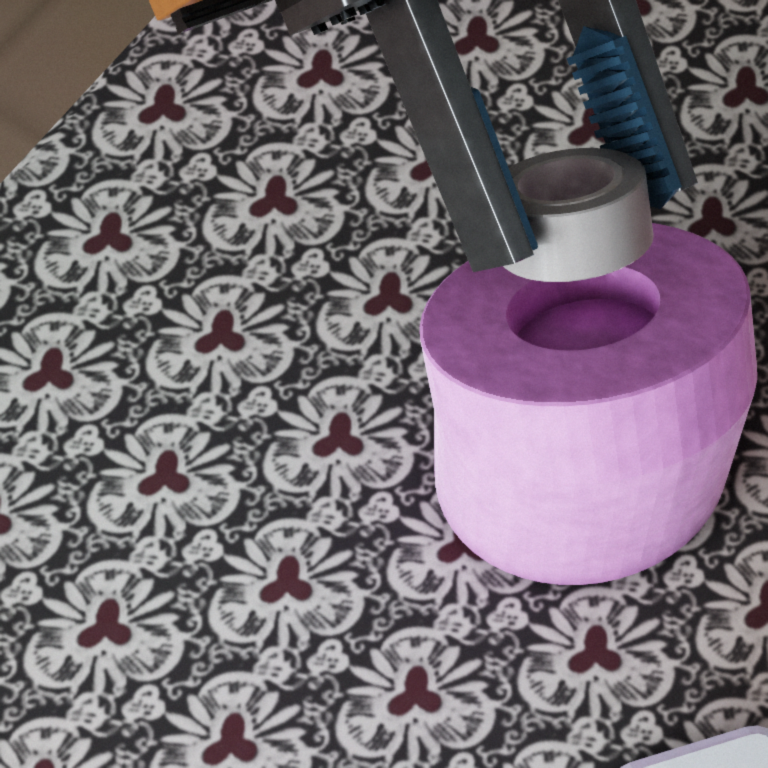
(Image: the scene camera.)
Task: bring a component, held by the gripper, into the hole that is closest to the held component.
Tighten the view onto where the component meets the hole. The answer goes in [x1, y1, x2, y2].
[380, 140, 690, 450]
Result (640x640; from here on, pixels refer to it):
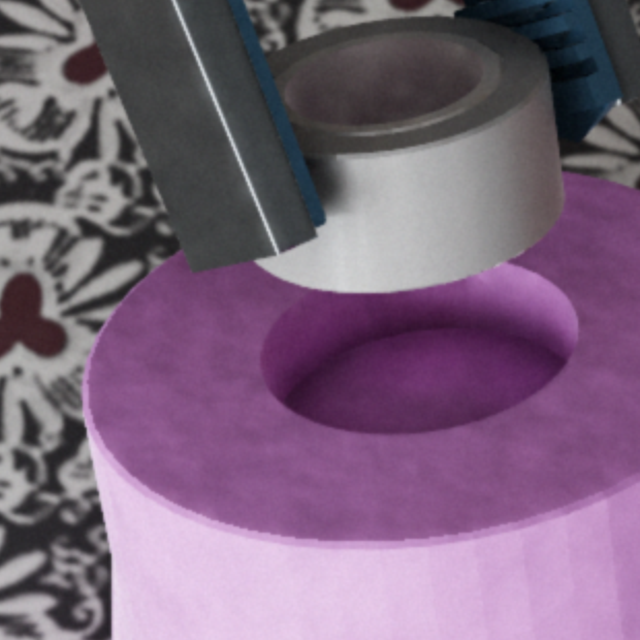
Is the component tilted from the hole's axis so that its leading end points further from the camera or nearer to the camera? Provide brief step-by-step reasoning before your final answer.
Leading end at (404, 219)
10 mm back along its center line: (393, 146)
If it were straight, that would be at (394, 150)
The difference has a component of 4.1 px further from the camera
At about 4.18 px/mm, that's 4.1 / 4.18 = 1.0 mm
Its tail end leans asin(1.0 / 10) = 6° that way, so its leading end points nearer to the camera
So: nearer
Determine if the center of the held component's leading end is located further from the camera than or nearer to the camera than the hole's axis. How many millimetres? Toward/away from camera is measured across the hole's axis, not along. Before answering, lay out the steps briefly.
Leading end at (404, 219), hole at (418, 342)
Gap along the axis ≈ 19.4 mm
Pushed straight in, it lands at (422, 350)
Its miss has a component of 8.0 px nearer to the camera
Scale that way ≈ 4.35 px/mm
Offset = 8.0 / 4.35 = 1.8 mm
So: nearer, 1.8 mm
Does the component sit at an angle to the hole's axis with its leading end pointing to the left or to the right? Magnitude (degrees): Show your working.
Leading end at (404, 219)
10 mm back along its center line: (393, 146)
If it were straight, that would be at (394, 150)
The difference has a component of 0.0 px to the right
At about 8.24 px/mm, that's 0.0 / 8.24 = 0.0 mm
Its tail end leans asin(0.0 / 10) = 0° that way
So: 0 degrees
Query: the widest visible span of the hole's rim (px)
320 px
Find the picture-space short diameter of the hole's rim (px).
173 px
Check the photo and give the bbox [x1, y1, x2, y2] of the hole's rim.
[260, 256, 578, 434]
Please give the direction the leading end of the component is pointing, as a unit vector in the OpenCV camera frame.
[0.17, 0.86, 0.48]
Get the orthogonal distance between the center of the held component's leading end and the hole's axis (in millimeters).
1.9 mm
